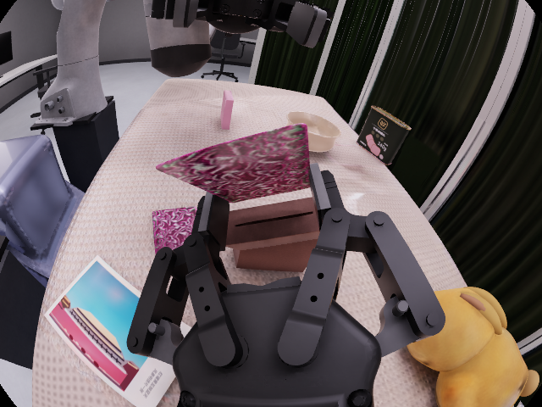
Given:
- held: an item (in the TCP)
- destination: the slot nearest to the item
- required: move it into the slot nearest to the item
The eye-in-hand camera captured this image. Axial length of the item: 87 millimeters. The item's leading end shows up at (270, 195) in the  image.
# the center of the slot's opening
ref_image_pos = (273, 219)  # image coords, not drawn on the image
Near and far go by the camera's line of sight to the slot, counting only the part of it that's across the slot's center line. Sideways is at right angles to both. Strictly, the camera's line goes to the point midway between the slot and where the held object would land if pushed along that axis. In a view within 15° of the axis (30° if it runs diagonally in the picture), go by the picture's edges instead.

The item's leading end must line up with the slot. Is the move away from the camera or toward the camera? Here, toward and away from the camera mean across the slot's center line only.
Toward
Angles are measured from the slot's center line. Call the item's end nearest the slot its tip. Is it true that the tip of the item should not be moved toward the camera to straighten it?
No
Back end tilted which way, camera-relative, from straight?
Toward the camera.
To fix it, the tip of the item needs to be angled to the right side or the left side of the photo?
It needs to be angled to the left side.
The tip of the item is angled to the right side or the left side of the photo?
It is angled to the right side.
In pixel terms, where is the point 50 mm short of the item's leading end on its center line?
(250, 175)
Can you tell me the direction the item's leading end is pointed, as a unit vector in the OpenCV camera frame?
[0.18, 0.16, 0.97]
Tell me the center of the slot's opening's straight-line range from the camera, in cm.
16.1 cm
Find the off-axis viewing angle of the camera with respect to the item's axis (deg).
16°
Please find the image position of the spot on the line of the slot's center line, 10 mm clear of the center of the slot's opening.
(271, 216)
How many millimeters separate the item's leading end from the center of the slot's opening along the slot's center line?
Can't tell exactly from nearly end-on: about 0 to 17 mm. A look from the side would help.
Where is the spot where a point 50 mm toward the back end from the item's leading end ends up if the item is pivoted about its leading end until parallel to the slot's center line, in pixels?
(256, 163)
